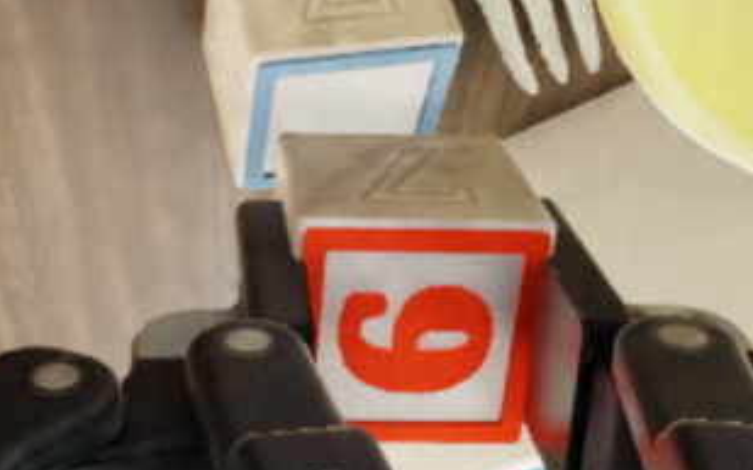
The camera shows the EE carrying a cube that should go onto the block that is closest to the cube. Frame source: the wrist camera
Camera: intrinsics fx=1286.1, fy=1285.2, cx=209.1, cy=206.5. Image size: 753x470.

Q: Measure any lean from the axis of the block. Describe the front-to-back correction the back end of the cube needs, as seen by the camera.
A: Leaning away from the camera
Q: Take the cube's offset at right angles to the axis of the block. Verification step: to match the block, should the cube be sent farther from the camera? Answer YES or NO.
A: NO
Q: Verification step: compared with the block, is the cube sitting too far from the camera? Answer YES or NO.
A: YES
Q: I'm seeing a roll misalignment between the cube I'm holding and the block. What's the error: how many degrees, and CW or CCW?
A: 2° CW
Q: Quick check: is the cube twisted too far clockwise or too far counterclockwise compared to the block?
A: clockwise
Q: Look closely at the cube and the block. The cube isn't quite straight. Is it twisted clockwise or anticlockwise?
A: clockwise
